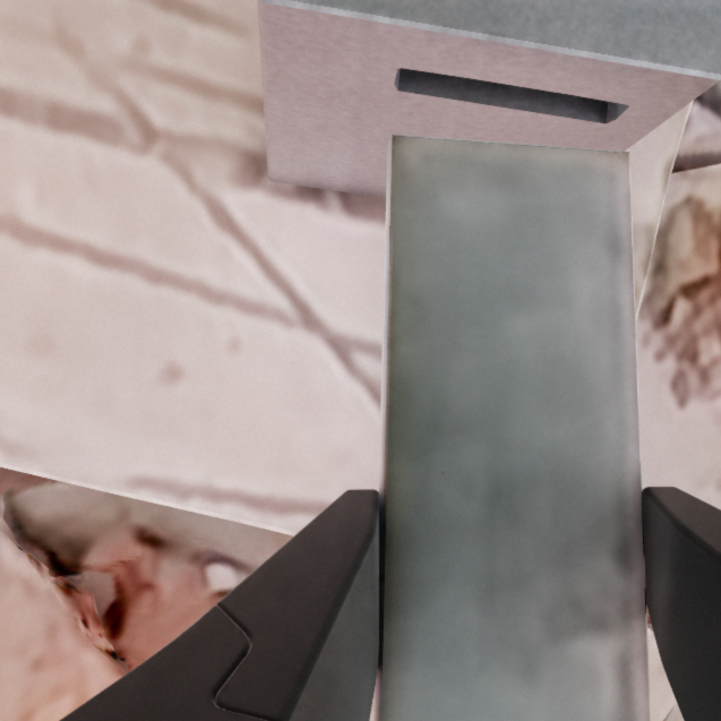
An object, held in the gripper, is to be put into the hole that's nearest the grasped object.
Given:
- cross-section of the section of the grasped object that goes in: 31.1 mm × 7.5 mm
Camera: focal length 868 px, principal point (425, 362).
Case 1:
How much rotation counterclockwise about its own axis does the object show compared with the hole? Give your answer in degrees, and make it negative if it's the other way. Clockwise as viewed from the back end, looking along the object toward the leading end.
-2.2
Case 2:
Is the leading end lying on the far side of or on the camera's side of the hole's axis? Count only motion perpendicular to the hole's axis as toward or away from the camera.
camera's side
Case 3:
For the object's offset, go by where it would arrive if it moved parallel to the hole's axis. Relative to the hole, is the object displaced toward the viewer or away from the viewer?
Toward the viewer
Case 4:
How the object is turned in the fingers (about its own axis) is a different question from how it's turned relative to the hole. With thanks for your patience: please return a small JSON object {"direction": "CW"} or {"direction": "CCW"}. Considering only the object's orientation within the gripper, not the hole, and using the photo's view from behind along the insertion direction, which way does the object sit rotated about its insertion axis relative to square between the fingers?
{"direction": "CW"}
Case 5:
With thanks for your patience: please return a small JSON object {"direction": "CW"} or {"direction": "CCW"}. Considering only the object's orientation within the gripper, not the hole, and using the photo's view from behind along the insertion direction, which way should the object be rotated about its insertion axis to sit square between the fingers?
{"direction": "CCW"}
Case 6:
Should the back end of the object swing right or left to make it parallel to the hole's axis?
left
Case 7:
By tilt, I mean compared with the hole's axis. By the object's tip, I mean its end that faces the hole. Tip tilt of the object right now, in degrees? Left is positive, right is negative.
+5.8°
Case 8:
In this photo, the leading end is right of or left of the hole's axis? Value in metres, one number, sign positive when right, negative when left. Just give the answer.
0.0003
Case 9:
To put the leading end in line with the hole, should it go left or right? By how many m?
left, 0.0003 m
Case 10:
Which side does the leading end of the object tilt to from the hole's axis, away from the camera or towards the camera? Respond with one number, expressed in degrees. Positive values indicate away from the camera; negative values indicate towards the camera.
0.7
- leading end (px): (507, 148)
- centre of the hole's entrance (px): (510, 97)
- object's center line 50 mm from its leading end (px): (511, 547)
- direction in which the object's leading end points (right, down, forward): [0.00, -1.00, 0.08]
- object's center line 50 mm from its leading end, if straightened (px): (469, 544)
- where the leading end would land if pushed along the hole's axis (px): (513, 77)
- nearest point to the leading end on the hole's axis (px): (503, 164)
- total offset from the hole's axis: 0.0069 m
